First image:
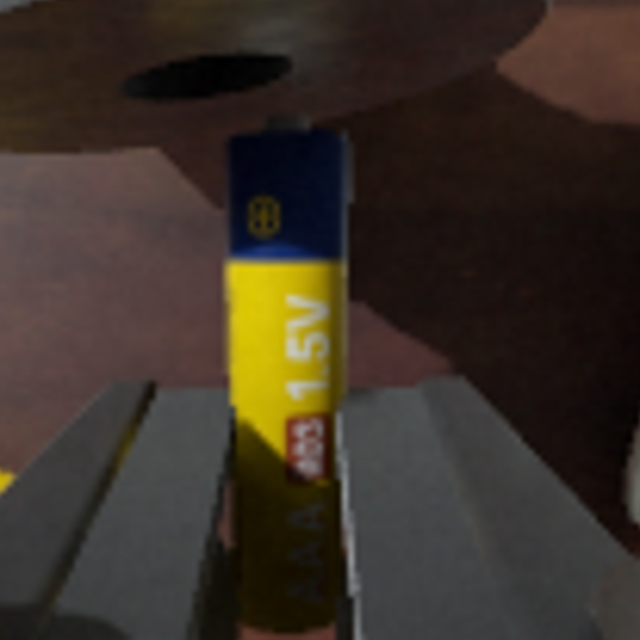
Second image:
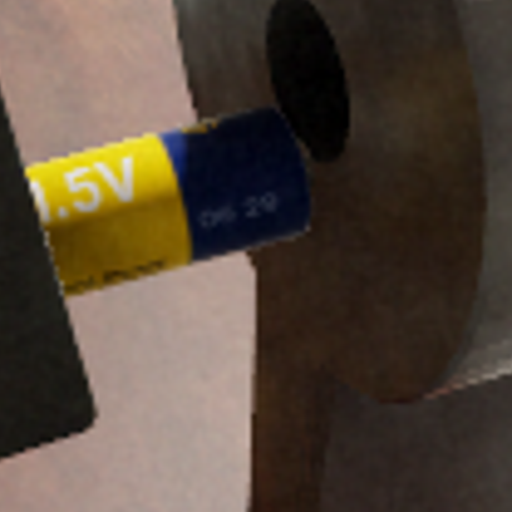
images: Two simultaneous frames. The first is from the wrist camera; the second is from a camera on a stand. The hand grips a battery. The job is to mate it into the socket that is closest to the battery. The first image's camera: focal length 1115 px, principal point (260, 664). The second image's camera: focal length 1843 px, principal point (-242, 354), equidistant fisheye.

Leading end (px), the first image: (287, 115)
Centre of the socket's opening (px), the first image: (206, 78)
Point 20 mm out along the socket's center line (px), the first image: (242, 339)
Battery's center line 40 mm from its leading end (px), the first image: (286, 578)
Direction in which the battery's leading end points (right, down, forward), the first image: [-0.01, -0.93, -0.38]
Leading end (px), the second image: (308, 163)
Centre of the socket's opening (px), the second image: (306, 78)
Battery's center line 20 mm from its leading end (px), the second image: (58, 229)
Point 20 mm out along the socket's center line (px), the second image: (71, 136)
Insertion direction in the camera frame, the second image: [0.96, -0.26, 0.11]
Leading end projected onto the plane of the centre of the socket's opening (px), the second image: (340, 155)
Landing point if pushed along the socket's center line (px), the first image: (282, 77)
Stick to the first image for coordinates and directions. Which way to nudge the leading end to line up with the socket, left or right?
Left
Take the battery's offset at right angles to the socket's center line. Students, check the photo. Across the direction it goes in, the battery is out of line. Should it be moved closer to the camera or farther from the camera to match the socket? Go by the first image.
Closer
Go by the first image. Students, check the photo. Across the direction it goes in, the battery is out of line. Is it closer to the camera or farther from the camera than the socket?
Farther
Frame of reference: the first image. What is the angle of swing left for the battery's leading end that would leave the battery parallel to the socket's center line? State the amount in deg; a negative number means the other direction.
7.4
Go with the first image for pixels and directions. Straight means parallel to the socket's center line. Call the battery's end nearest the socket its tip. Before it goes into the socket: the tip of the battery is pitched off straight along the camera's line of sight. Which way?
Toward the lens
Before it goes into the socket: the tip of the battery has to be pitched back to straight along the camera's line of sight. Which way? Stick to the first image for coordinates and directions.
Away from the lens
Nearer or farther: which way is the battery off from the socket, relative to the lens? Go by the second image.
Nearer
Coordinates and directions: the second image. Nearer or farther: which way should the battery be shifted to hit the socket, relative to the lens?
Farther
